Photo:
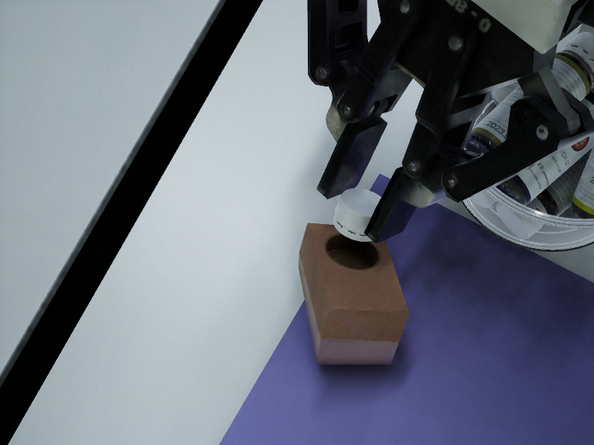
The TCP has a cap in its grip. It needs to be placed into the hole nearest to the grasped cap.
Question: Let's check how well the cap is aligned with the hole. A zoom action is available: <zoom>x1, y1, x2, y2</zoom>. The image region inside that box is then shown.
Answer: <zoom>300, 190, 430, 320</zoom>
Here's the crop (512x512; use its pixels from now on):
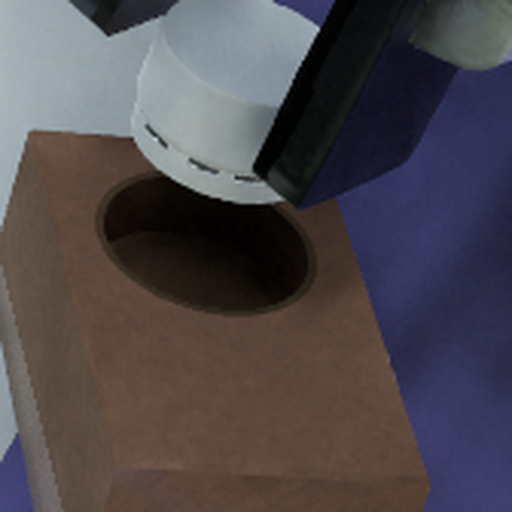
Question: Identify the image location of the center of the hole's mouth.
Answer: (206, 241)
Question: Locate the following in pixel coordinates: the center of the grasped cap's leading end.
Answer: (220, 146)
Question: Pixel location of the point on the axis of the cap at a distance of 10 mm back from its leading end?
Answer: (247, 73)
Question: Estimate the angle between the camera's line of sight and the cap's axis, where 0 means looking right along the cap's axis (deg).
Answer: 57
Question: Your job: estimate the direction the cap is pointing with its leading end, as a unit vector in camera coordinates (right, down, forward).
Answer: [-0.26, 0.79, 0.55]
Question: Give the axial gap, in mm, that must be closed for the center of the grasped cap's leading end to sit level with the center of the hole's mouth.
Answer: 13.1 mm
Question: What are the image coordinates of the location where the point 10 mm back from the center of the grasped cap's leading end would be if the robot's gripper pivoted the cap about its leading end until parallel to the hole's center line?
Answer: (243, 74)
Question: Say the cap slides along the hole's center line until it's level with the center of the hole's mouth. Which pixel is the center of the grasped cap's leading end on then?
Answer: (192, 238)
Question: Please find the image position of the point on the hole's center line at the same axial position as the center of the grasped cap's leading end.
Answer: (235, 149)
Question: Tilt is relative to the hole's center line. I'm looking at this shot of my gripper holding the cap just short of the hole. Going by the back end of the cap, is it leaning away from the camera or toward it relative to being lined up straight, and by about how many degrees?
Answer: Away from the camera, 3°
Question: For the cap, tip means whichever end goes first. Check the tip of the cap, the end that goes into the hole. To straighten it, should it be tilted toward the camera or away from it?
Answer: Away from it
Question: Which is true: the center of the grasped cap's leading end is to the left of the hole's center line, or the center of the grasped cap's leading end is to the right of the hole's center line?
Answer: Left
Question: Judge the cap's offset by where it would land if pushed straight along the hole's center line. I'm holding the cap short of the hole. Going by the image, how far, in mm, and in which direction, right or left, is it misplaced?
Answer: 1.6 mm, left
